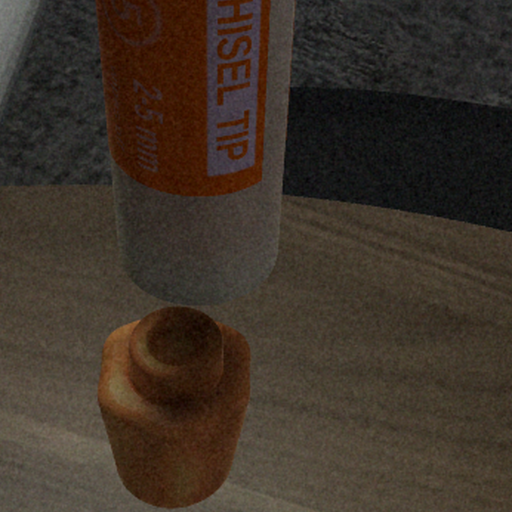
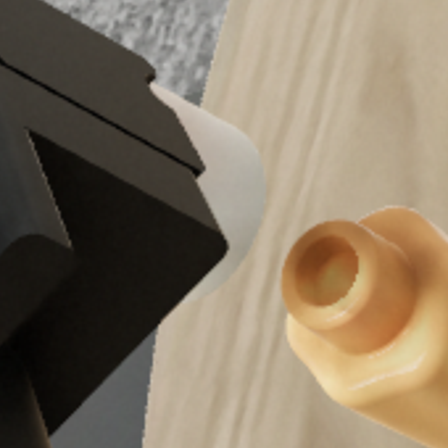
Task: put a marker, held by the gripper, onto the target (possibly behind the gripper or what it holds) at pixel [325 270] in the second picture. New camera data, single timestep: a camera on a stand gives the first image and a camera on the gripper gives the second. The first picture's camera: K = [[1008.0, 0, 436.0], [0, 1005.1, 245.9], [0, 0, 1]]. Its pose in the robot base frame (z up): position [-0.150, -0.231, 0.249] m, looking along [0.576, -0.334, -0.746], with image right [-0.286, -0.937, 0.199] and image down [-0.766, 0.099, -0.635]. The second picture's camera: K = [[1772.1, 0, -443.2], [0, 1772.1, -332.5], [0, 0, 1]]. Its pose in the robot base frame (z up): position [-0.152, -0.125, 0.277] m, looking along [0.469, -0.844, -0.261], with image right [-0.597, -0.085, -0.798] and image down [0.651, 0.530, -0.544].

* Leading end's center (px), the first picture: (199, 249)
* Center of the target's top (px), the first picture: (176, 340)
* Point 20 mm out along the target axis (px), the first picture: (178, 231)
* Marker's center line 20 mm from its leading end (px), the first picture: (198, 110)
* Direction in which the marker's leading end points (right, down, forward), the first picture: [-0.16, 0.70, 0.70]
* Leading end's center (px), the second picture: (196, 212)
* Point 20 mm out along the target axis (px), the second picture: (173, 169)
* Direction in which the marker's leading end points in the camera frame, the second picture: [0.85, 0.47, 0.23]
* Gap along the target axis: 11.2 mm
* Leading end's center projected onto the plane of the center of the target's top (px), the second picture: (278, 266)
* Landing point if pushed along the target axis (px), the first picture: (197, 307)

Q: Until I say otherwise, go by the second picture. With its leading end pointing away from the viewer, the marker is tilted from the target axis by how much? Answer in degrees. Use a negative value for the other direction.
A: -2

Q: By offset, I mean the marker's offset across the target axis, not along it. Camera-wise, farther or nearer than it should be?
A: Farther

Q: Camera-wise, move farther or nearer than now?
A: Nearer

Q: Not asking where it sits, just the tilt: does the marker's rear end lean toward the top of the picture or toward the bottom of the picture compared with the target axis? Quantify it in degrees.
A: 5 degrees down

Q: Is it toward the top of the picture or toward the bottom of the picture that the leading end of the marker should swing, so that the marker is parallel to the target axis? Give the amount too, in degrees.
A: 5 degrees down

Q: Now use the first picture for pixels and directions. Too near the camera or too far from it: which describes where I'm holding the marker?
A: Too far from it.
